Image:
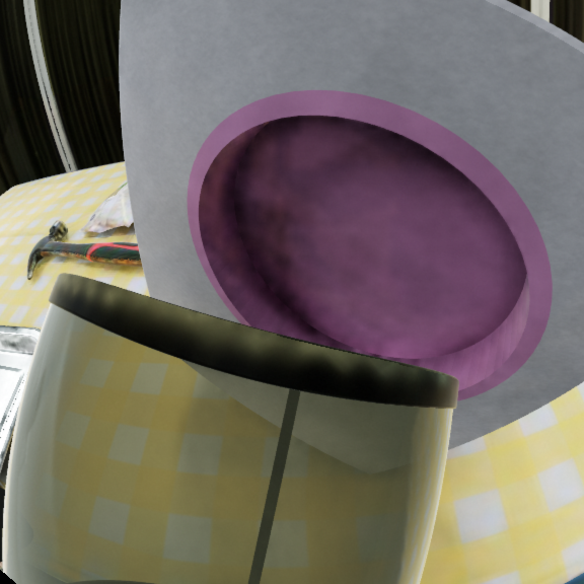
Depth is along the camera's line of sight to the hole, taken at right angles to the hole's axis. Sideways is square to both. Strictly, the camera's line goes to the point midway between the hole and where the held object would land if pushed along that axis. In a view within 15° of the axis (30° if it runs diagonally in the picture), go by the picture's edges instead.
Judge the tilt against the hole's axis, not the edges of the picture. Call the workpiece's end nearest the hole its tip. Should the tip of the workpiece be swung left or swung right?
It should be swung right.
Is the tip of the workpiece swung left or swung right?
It's swung left.
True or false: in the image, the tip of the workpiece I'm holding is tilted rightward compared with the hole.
False
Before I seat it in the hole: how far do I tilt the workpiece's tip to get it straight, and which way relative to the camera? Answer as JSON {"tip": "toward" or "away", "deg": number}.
{"tip": "away", "deg": 19}
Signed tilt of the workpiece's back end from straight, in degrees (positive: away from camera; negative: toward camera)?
+19°
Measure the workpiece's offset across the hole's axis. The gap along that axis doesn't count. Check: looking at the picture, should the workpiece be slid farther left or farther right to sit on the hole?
Farther right
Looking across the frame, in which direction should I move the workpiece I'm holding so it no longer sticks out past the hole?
To the right.
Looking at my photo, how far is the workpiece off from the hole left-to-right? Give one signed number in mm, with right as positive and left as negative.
-7.8 mm
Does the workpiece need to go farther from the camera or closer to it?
Closer to the camera, by 5.7 mm.
